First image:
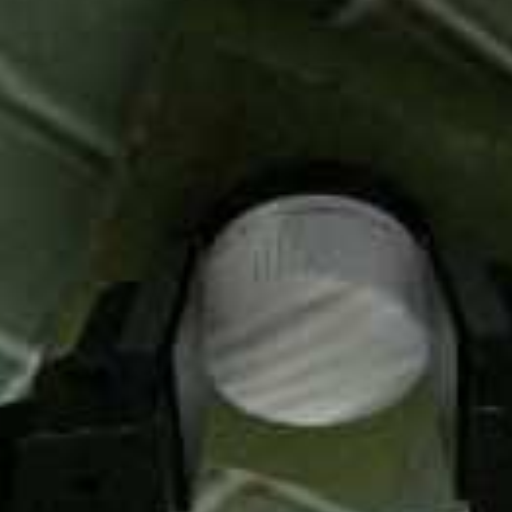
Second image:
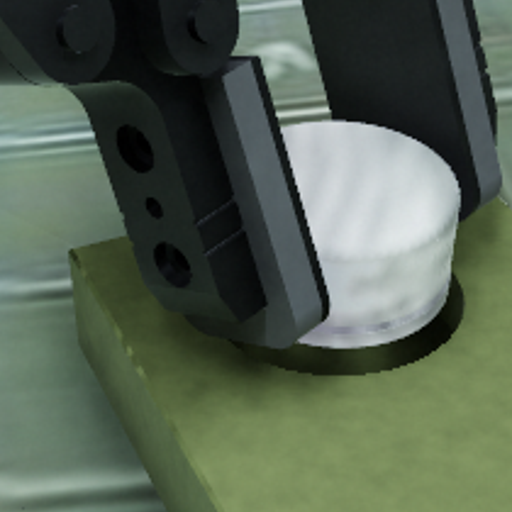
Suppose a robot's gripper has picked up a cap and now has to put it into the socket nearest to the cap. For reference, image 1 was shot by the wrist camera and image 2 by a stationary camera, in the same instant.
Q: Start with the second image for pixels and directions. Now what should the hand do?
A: Tilt the cap's back end 4° left and 4° to the far side, pivoting on its leading end. Then slide it straight in.
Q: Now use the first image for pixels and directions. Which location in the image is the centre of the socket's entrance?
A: [313, 259]
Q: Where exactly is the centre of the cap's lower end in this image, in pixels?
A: [313, 275]
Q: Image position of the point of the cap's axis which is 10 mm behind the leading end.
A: [315, 326]
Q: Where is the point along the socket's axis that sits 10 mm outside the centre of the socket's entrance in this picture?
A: [316, 303]
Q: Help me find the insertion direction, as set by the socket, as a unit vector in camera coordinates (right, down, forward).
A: [-0.03, -0.51, 0.86]
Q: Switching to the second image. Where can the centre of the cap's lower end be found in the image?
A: [332, 274]
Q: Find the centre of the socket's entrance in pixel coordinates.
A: [334, 297]
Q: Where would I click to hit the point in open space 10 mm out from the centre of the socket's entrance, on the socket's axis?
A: [334, 238]
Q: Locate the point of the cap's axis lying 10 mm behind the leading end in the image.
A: [337, 216]
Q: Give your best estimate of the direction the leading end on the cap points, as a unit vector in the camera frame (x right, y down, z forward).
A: [0.06, 0.80, 0.60]
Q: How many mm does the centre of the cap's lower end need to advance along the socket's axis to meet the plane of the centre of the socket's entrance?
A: 4.0 mm
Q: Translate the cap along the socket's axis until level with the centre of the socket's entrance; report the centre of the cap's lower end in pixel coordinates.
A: [332, 297]
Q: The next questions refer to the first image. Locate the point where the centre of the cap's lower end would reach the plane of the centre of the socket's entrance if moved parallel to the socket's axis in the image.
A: [312, 258]
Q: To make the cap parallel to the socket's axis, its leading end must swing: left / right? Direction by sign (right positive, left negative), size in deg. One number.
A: -1
